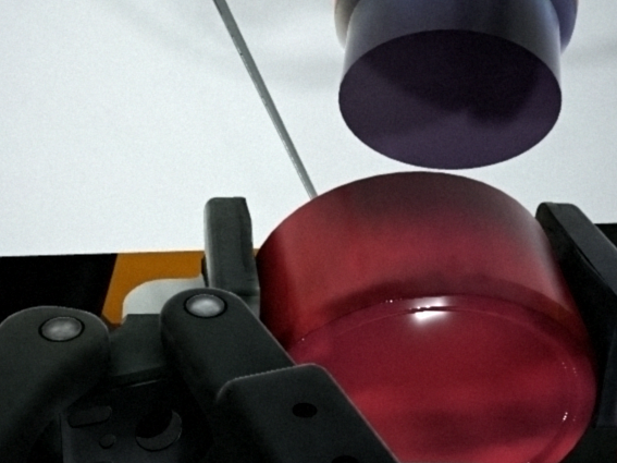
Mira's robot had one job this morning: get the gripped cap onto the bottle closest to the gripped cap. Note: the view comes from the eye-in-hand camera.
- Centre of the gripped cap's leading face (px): (396, 291)
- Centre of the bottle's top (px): (446, 105)
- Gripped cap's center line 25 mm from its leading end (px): (418, 405)
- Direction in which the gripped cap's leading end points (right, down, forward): [0.03, -0.58, 0.82]
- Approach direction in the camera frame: [0.19, -0.81, 0.56]
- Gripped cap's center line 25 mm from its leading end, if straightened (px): (384, 432)
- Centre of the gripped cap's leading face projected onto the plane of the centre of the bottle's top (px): (412, 105)
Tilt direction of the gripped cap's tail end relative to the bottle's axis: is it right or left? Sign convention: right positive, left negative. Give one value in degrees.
11
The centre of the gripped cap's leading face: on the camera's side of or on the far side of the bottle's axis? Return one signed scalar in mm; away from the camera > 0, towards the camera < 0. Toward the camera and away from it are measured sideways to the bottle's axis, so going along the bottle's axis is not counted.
0.5
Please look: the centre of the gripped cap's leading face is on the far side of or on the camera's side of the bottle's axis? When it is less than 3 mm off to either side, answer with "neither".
neither
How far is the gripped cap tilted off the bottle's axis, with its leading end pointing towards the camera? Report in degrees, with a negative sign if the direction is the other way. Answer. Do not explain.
-19
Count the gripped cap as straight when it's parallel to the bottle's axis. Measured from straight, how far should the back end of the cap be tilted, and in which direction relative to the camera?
19°, away from the camera
